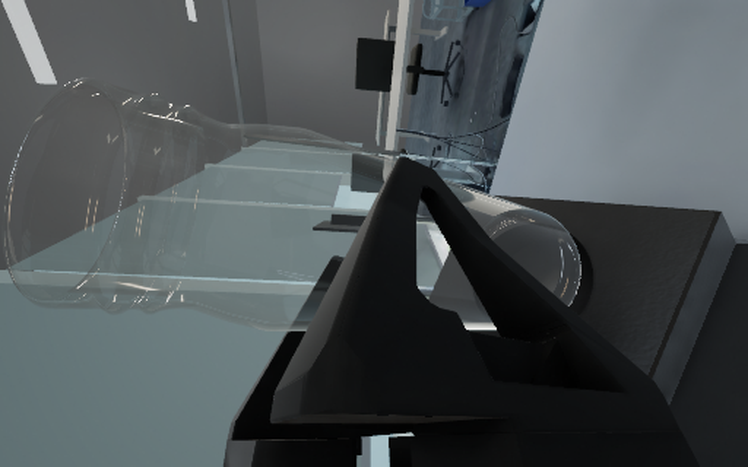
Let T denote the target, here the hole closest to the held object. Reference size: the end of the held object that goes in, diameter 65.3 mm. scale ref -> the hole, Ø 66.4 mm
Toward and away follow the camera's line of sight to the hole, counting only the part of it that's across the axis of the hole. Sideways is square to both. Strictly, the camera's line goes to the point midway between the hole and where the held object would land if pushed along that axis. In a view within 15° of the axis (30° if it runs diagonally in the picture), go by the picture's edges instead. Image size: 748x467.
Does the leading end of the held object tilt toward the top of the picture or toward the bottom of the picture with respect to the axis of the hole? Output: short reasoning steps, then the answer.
Leading end at (517, 268)
50 mm back along its center line: (449, 256)
If it were straight, that would be at (458, 235)
The difference has a component of 23.1 px toward the bottom of the picture
At about 2.14 px/mm, that's 23.1 / 2.14 = 10.8 mm
Its rear end leans asin(10.8 / 50) = 12° that way, so its leading end points toward the top of the picture
Final answer: up
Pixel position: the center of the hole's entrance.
(523, 277)
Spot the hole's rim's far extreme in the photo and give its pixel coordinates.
(481, 254)
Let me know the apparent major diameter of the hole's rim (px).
122
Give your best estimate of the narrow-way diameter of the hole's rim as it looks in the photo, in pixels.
113
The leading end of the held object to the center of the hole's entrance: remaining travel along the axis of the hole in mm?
8.6 mm
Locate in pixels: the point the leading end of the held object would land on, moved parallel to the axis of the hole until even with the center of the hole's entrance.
(525, 272)
